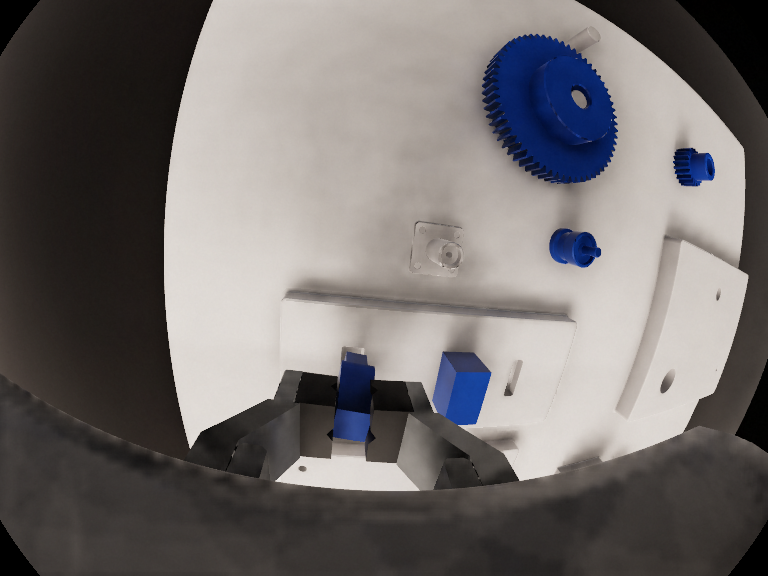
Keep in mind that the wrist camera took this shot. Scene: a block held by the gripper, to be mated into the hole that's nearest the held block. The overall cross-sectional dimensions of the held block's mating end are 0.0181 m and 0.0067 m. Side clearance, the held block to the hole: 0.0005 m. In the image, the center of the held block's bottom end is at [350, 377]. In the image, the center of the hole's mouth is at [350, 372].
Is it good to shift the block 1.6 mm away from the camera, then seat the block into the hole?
Not yet. Turn the block 7° counterclockwise, as seen from its rear end. Then make that move, and slide it straight in.

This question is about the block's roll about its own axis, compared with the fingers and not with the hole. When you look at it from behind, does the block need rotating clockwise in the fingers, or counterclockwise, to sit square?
counterclockwise

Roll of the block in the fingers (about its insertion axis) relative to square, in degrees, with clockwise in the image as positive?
6°

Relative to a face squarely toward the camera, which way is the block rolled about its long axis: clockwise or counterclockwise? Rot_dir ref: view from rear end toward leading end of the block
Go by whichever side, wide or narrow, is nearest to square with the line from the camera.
clockwise
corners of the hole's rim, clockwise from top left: [342, 346], [364, 348], [359, 396], [338, 394]
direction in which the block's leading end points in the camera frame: [-0.10, -0.23, 0.97]
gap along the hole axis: 6.3 mm
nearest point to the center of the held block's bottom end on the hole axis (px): [351, 381]
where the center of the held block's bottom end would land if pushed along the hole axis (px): [350, 368]
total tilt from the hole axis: 0°
